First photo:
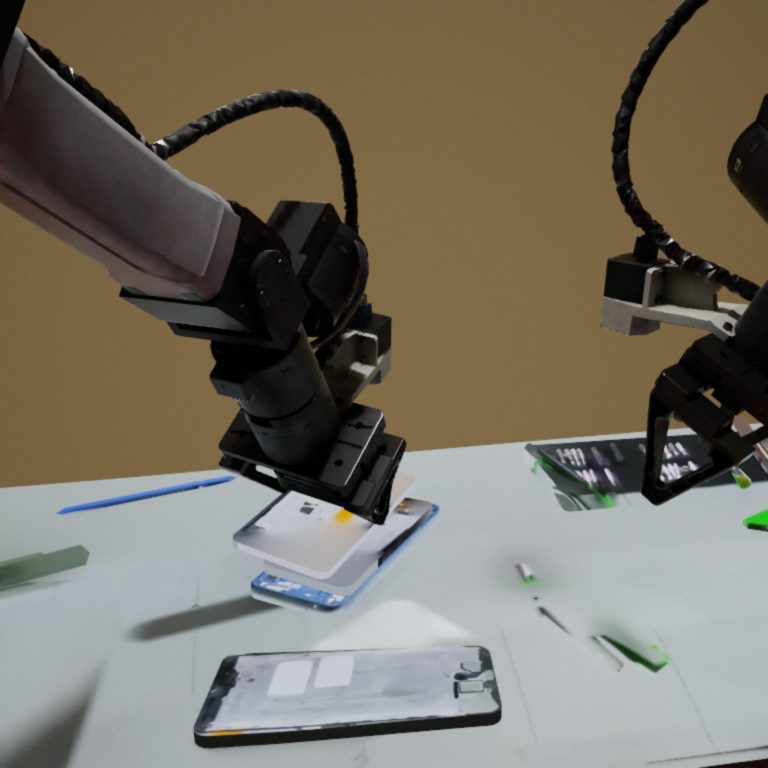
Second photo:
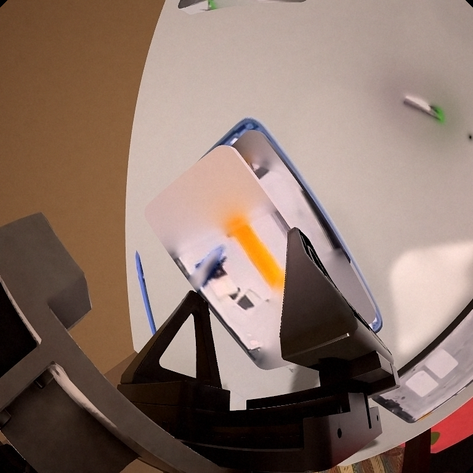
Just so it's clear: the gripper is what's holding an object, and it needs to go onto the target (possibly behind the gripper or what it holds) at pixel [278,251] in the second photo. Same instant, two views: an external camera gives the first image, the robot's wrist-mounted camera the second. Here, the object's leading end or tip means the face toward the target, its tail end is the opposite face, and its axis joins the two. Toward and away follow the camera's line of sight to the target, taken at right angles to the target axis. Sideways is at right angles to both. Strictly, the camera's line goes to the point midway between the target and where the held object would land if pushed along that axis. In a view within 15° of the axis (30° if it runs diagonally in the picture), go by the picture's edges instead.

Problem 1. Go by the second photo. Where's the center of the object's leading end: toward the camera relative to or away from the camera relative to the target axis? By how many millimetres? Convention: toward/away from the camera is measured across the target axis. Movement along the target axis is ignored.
away, 17.8 mm
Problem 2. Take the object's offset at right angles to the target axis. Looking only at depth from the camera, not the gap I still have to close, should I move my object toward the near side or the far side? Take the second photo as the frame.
Toward the near side.
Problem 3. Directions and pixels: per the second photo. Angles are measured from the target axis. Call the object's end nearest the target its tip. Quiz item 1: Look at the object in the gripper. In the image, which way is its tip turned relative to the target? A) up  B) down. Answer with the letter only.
A
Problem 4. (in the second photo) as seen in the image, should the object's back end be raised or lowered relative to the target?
it should be raised.
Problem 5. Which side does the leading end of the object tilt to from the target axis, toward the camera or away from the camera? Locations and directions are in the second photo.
away
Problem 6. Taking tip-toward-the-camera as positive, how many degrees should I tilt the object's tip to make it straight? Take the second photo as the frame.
6 degrees
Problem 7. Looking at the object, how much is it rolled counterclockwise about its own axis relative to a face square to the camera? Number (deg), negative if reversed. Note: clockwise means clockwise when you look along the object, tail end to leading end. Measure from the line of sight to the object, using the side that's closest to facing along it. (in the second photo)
-21
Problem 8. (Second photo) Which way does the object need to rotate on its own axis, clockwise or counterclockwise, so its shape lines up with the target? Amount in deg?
clockwise, 1°
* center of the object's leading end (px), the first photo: [330, 511]
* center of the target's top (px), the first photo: [353, 533]
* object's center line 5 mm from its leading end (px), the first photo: [330, 506]
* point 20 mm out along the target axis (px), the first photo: [351, 509]
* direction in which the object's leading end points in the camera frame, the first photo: [-0.04, 0.90, 0.44]
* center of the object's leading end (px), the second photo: [248, 272]
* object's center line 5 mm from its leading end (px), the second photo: [246, 276]
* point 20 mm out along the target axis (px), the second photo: [266, 262]
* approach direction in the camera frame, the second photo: [0.49, -0.28, 0.82]
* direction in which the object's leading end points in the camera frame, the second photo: [0.36, -0.29, 0.89]
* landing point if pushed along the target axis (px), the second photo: [258, 263]
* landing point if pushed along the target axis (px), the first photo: [331, 529]
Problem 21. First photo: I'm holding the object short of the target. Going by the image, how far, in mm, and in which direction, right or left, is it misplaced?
16.0 mm, left
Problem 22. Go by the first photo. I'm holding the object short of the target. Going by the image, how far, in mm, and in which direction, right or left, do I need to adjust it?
16.0 mm, right
